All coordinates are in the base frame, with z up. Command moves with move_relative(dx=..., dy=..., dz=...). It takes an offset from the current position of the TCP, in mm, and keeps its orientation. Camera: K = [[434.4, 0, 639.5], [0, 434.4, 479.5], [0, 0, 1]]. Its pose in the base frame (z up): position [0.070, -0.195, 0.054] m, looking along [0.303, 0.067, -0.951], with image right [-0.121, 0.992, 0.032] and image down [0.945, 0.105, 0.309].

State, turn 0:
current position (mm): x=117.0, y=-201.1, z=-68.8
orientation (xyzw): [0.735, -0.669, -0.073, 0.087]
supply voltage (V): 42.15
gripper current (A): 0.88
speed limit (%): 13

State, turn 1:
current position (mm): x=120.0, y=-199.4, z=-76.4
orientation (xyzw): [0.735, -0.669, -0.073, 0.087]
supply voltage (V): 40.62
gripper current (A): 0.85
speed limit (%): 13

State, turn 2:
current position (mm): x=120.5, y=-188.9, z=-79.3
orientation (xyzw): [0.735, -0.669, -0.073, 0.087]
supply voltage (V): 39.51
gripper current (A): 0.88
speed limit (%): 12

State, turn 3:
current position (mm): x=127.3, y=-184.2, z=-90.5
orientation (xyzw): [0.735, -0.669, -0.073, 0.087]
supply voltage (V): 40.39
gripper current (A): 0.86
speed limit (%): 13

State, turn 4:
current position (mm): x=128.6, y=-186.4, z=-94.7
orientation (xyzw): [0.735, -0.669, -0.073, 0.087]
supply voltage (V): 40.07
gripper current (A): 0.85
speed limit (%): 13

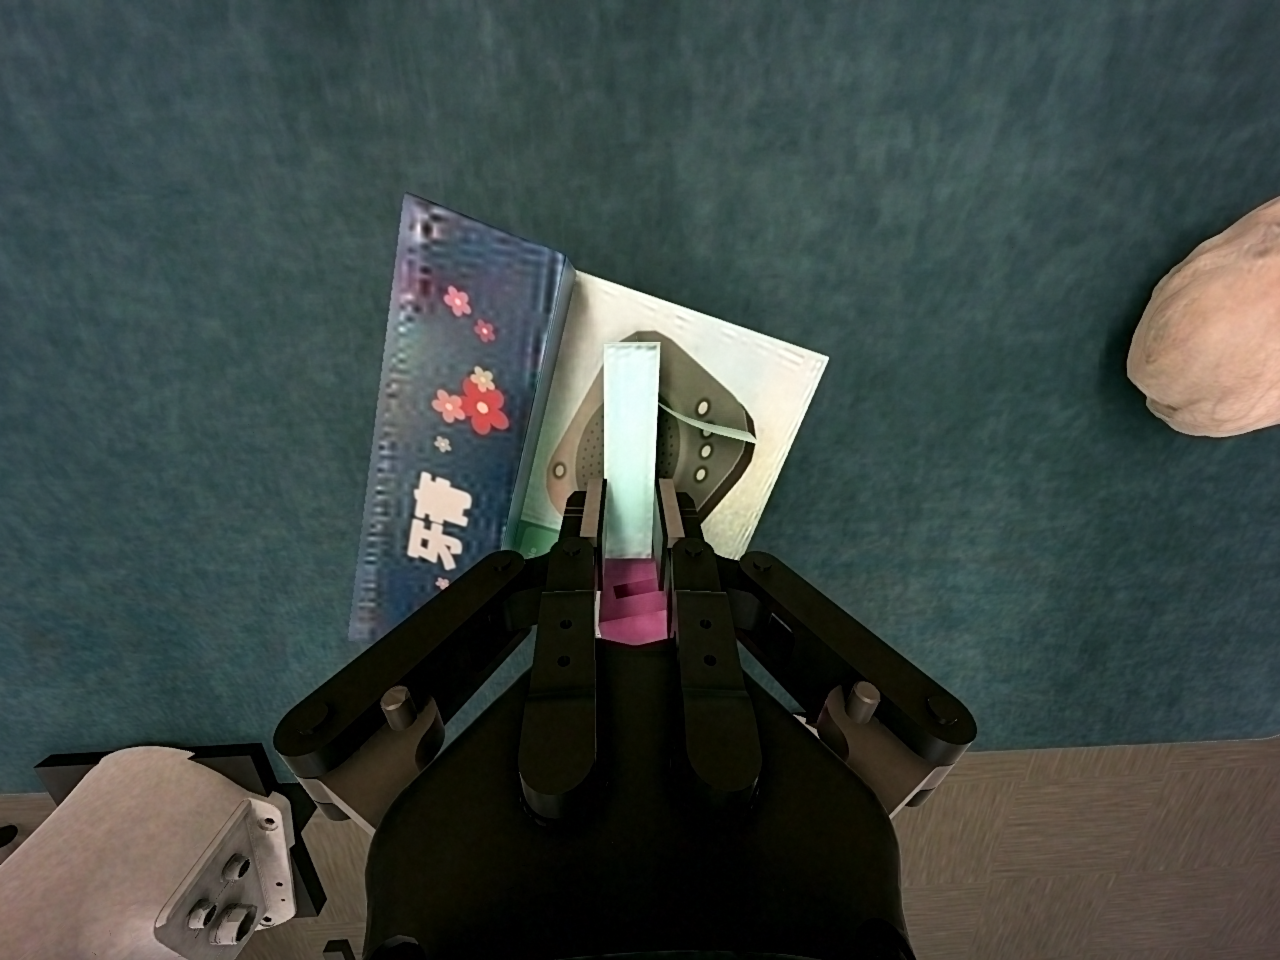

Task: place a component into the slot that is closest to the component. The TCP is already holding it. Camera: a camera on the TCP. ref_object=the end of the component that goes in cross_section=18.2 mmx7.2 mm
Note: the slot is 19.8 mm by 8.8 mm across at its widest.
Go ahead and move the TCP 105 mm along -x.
move_relative(dx=-105.0, dy=0.0, dz=0.0)

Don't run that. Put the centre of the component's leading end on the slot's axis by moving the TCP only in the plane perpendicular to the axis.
move_relative(dx=-0.9, dy=2.7, dz=15.1)

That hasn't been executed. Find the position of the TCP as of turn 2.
x=120.5, y=-188.9, z=-79.3

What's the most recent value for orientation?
[0.735, -0.669, -0.073, 0.087]
